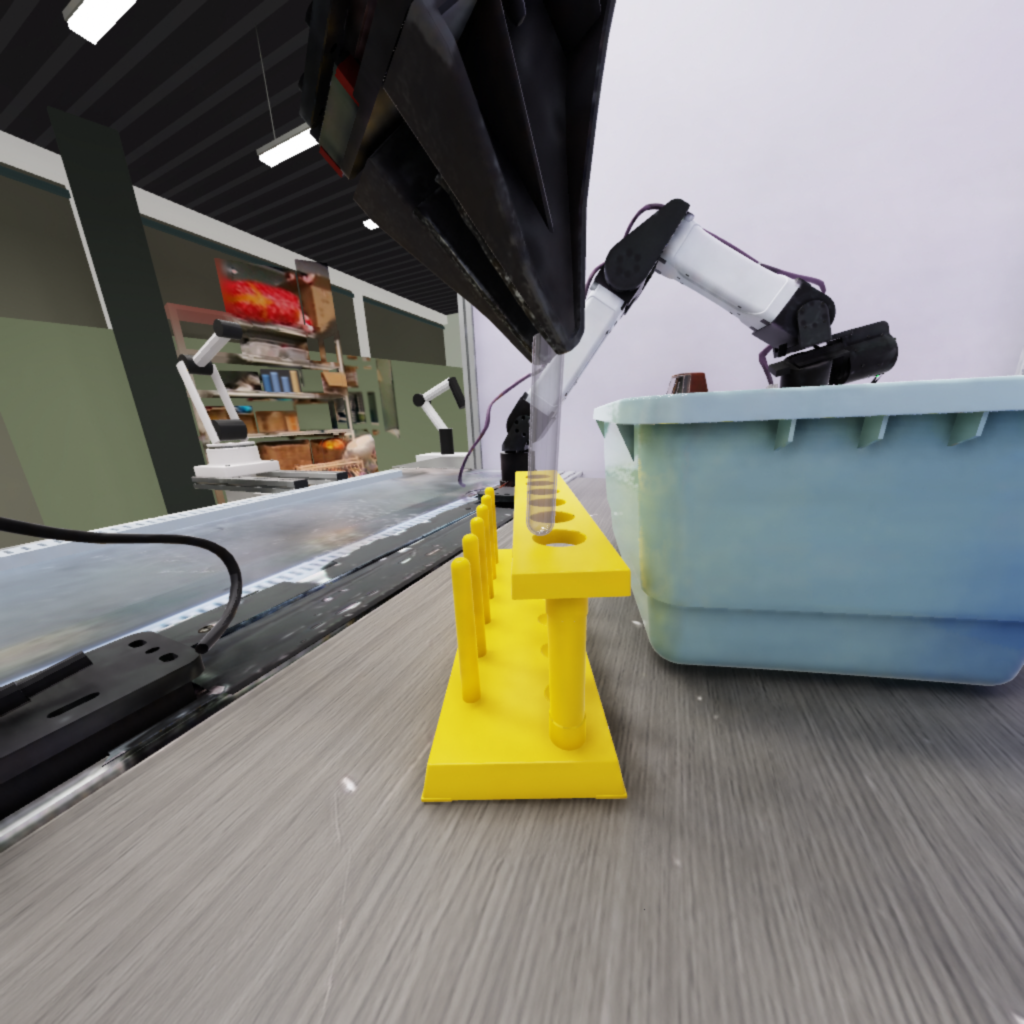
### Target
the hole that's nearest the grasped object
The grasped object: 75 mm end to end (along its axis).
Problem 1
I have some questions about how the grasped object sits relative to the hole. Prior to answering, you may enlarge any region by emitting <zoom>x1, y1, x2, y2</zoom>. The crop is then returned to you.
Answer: <zoom>470, 450, 650, 630</zoom>
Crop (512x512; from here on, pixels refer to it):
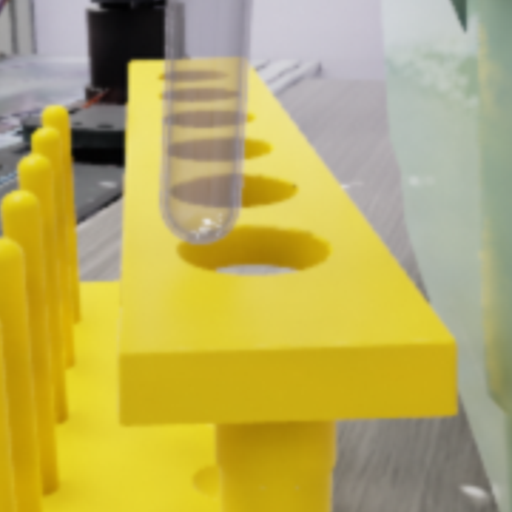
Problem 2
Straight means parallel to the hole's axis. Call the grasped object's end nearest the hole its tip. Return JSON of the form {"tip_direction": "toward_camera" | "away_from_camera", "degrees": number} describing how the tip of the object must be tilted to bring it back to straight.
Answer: {"tip_direction": "away_from_camera", "degrees": 6}
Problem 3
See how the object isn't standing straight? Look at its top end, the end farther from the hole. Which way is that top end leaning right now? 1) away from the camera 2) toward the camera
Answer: 1
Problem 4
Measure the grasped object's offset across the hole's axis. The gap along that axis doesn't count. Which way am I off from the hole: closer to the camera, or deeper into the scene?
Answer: Closer to the camera.
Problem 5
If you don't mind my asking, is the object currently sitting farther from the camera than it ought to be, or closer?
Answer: closer
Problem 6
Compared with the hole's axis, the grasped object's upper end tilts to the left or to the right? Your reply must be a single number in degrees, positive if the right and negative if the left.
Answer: 4
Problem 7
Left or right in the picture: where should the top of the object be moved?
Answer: Left
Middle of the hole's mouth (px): (253, 248)
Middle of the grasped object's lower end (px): (198, 243)
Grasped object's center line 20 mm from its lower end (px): (204, 102)
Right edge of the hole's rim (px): (329, 247)
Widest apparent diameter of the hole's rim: 151 px
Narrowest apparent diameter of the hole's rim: 49 px
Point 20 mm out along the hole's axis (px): (252, 113)
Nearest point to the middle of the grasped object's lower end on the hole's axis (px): (253, 233)
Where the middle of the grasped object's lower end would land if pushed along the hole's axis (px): (198, 257)
